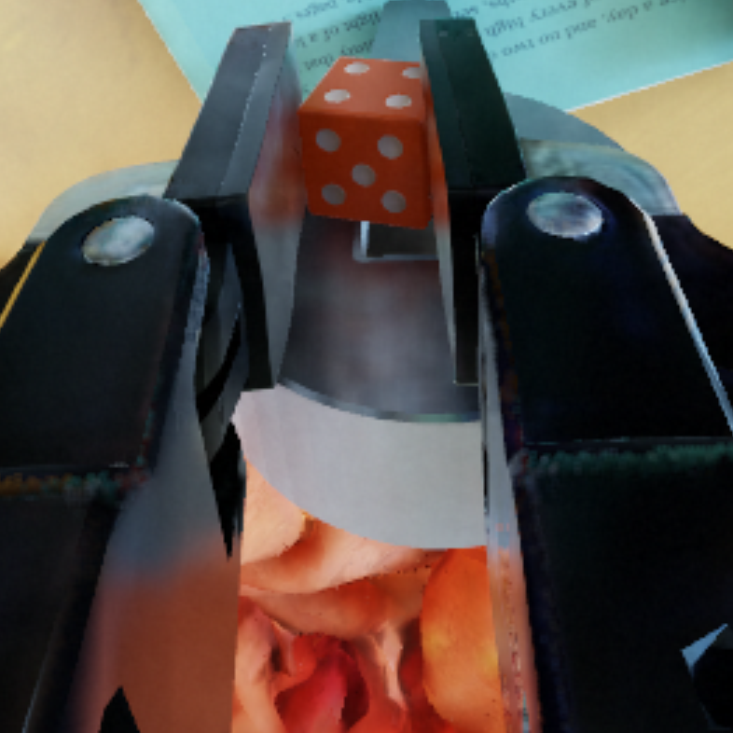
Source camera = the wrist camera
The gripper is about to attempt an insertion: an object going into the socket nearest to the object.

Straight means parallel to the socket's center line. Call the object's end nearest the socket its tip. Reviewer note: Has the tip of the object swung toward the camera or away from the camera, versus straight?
The tip has swung 5° toward the camera.
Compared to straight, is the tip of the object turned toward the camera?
Yes
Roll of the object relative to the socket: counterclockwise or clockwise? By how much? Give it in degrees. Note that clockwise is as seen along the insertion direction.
16 deg clockwise
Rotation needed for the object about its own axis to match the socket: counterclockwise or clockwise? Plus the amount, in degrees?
16 deg counterclockwise
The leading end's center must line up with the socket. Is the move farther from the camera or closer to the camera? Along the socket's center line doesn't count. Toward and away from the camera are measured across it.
closer
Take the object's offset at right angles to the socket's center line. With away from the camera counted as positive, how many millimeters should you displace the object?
-2.6 mm
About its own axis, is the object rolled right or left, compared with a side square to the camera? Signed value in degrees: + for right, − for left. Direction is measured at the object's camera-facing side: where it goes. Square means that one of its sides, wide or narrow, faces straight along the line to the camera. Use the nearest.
-19
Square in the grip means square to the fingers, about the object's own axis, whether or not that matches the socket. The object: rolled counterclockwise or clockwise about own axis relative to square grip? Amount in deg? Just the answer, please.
18 deg clockwise
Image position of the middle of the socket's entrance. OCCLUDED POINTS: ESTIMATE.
x=427, y=207
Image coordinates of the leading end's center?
x=383, y=189
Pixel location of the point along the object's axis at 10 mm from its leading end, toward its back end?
x=378, y=119
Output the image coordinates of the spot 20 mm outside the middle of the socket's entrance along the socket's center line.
x=424, y=67
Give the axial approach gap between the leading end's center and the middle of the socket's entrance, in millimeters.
1.0
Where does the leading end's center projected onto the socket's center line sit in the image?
x=427, y=201
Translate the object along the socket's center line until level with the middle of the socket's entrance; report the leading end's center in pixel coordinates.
x=383, y=195
